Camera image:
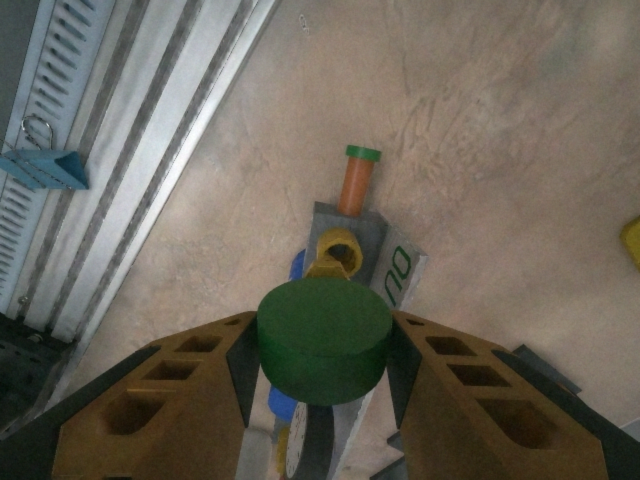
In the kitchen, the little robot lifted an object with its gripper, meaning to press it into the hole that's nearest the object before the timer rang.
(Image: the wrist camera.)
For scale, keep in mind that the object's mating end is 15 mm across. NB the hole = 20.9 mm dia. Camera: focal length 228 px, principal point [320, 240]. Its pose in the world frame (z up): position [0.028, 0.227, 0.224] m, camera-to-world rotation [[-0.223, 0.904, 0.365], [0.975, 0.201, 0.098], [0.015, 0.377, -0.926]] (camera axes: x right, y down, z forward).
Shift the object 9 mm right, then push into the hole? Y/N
No. Tilt the object's rear end 3° right and 6° farther from the camera, pivoting on its leading end. Then make that move, and push it straight in.
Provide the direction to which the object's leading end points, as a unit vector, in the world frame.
[0.07, 0.08, -0.99]
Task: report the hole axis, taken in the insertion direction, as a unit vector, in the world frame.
[0.00, 0.00, -1.00]
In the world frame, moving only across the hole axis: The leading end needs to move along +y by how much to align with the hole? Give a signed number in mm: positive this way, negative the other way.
+8
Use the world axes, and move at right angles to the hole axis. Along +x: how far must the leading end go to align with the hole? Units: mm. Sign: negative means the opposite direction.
-4
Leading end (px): [326, 265]
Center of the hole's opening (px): [339, 259]
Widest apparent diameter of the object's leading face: 23 px
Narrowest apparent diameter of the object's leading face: 21 px
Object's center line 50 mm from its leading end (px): [324, 312]
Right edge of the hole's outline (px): [356, 257]
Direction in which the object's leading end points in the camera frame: [0.05, -0.29, 0.95]
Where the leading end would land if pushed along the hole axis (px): [326, 262]
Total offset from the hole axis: 9 mm
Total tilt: 6°
